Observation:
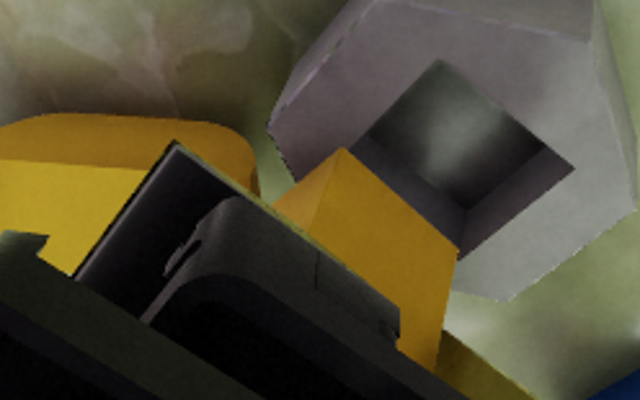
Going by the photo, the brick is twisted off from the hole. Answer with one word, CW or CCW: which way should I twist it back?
CCW
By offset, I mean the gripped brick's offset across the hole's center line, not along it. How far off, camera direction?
21.4 mm too far from the camera.
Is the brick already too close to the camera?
No
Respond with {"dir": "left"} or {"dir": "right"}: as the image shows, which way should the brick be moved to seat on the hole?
{"dir": "right"}
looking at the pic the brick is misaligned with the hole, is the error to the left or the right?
to the left
